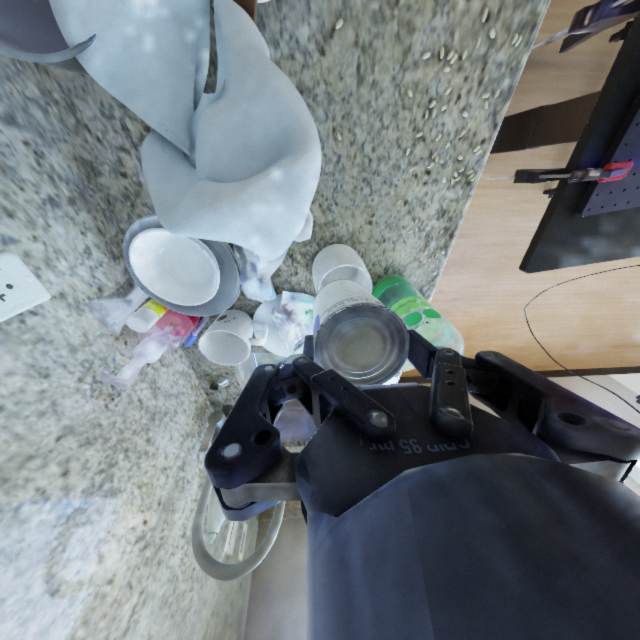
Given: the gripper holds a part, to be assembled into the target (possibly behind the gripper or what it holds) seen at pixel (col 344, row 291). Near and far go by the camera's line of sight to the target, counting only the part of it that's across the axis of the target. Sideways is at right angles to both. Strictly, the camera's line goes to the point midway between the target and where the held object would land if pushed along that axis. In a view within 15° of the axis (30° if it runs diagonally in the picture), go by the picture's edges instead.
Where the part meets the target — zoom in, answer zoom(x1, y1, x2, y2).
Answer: zoom(180, 210, 400, 430)
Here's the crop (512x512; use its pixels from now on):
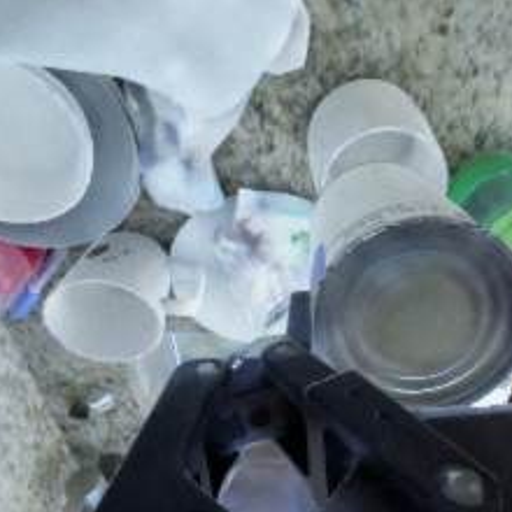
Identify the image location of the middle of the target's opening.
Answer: [383, 188]
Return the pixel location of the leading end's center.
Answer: [377, 228]
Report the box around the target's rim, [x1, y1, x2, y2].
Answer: [323, 130, 443, 238]
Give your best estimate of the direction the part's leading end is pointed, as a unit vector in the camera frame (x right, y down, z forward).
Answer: [-0.03, -0.35, 0.94]
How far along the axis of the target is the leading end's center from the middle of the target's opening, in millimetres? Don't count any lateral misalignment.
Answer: Unclear from this far: roughly 58 to 92 mm. A closer look would help.
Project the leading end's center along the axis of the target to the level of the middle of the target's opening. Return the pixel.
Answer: [361, 177]
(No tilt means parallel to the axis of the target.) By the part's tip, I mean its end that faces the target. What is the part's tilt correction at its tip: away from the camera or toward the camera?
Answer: The tip needs 15° toward the camera.
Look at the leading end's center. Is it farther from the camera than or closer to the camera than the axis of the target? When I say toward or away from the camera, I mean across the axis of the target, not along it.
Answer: Closer
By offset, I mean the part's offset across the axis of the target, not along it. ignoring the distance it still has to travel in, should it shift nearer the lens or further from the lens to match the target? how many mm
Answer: further from the lens, 14 mm
